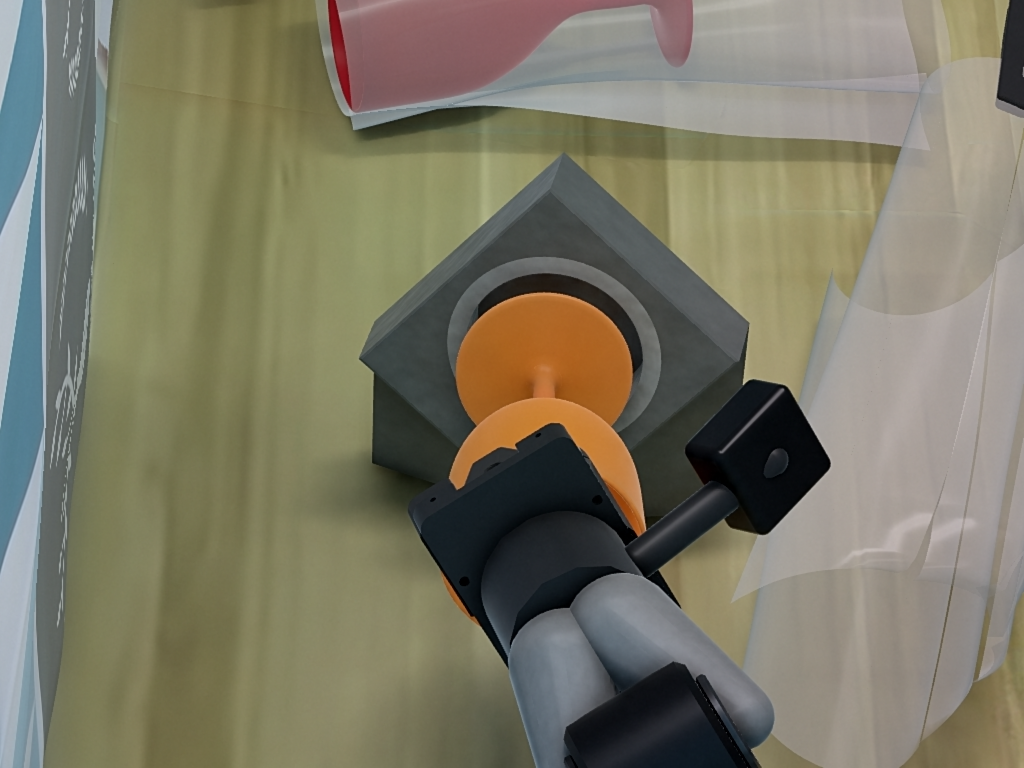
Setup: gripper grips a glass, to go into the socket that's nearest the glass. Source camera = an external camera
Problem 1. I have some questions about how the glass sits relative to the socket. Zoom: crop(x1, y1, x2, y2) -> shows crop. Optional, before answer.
crop(340, 130, 700, 490)
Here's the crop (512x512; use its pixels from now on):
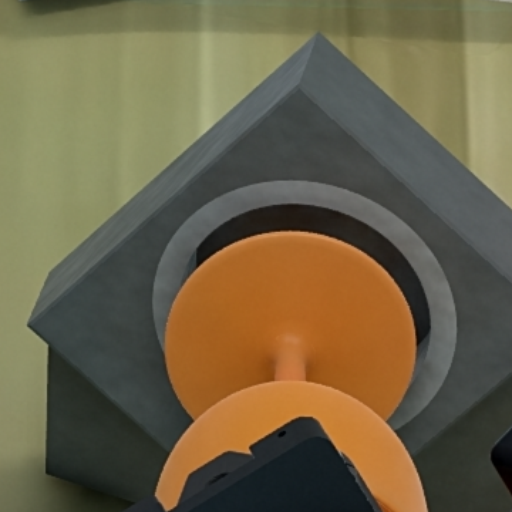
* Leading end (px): (290, 345)
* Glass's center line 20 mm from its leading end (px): (290, 373)
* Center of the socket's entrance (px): (304, 316)
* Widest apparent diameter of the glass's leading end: 251 px
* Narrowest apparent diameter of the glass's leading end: 226 px
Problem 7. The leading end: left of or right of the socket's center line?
Left
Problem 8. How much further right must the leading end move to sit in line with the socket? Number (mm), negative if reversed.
+1
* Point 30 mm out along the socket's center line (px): (286, 366)
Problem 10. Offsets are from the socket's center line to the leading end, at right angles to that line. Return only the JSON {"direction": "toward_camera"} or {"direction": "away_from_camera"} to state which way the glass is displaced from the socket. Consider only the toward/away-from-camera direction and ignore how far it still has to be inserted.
{"direction": "away_from_camera"}
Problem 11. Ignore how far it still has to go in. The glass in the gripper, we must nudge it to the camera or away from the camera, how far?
To the camera, 3 mm.
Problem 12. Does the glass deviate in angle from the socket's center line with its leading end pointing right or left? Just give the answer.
Left
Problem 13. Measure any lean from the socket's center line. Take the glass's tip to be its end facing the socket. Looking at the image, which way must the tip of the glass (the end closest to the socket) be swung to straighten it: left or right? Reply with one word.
right
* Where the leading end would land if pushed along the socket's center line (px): (297, 323)
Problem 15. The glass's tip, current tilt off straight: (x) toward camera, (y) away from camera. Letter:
y
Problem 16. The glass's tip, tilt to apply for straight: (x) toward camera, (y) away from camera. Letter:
x
